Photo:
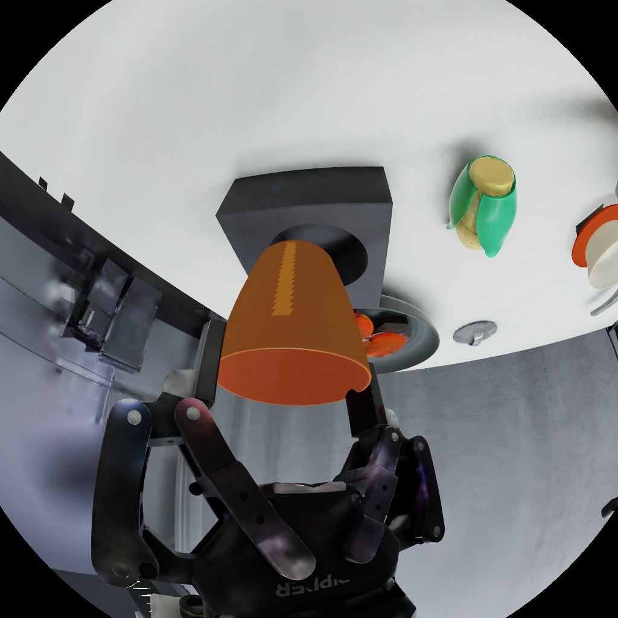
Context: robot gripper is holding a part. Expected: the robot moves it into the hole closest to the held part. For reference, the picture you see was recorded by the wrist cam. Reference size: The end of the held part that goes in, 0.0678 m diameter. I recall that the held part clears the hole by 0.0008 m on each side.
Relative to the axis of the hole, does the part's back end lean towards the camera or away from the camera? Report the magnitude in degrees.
towards, 7.8 degrees
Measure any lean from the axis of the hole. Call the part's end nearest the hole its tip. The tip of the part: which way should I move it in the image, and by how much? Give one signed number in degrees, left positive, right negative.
-4.6°
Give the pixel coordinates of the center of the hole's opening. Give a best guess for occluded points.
(317, 261)
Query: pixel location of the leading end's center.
(295, 269)
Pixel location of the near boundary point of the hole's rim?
(324, 223)
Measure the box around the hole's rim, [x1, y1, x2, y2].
[267, 223, 367, 289]
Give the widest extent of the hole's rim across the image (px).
100 px
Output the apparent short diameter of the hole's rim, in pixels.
66 px
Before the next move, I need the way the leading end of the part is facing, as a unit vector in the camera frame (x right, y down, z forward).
[0.00, -0.80, 0.60]
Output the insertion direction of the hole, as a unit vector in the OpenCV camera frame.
[0.09, -0.87, 0.49]
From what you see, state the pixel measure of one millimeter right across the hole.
1.5
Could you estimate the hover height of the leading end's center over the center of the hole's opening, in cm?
0.91 cm
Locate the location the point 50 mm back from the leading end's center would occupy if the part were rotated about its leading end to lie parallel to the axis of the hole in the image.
(284, 339)
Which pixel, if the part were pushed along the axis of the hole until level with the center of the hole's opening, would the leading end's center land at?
(297, 259)
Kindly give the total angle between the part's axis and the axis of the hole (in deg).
9.0 degrees
